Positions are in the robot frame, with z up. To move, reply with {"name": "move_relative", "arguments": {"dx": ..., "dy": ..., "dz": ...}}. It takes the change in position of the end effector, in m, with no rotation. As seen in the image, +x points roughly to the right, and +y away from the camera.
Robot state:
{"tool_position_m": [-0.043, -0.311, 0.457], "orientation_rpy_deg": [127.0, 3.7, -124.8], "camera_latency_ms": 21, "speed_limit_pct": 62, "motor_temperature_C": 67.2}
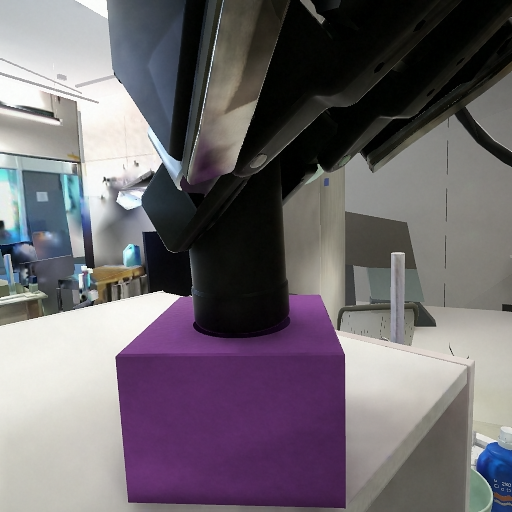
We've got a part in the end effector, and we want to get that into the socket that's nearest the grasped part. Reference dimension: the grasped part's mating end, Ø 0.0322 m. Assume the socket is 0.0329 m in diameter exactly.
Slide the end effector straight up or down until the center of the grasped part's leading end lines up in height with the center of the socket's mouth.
{"name": "move_relative", "arguments": {"dx": 0.000, "dy": 0.000, "dz": -0.001}}

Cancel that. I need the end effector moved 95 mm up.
{"name": "move_relative", "arguments": {"dx": 0.000, "dy": 0.000, "dz": 0.095}}

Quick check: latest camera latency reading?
21 ms
